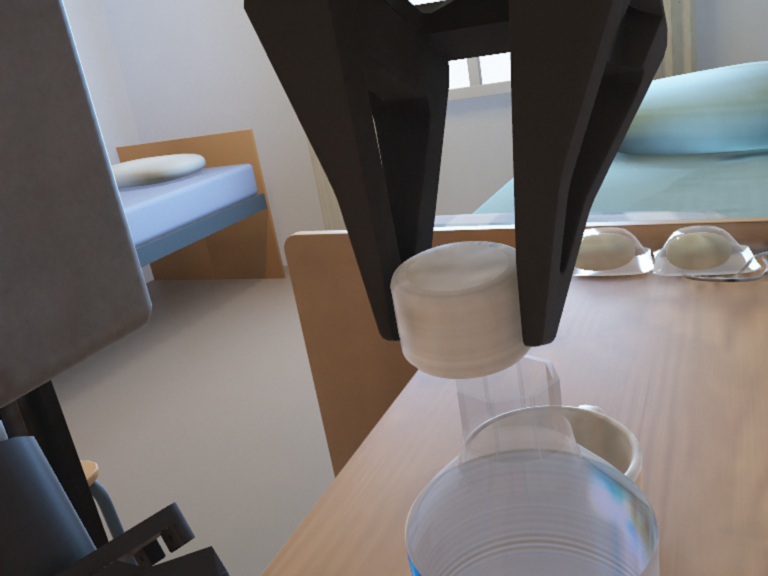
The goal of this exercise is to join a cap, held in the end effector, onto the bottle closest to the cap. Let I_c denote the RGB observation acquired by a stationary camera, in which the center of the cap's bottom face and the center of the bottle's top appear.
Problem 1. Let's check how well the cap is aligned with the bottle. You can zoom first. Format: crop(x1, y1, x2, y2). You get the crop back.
crop(330, 160, 610, 440)
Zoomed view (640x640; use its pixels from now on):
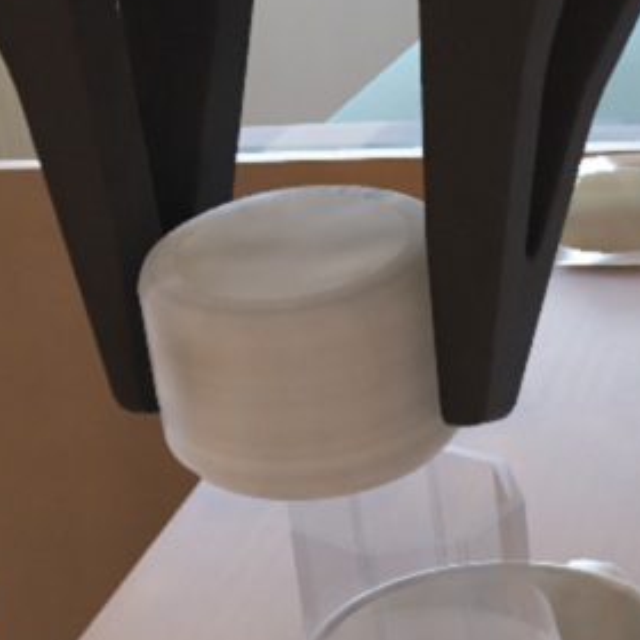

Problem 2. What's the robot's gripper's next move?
Swing the cap's upper end 7 degrees away from the camera, pivoting on its bottom. Shift the cap 0.7 cm right and 0.2 cm away from the camera. Then slide it straight on.
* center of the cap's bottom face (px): (319, 424)
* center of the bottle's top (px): (400, 494)
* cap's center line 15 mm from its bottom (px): (296, 285)
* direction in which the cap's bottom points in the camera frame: [0.19, 0.88, 0.43]
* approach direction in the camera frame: [0.17, 0.93, 0.32]
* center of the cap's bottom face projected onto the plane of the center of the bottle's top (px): (331, 513)
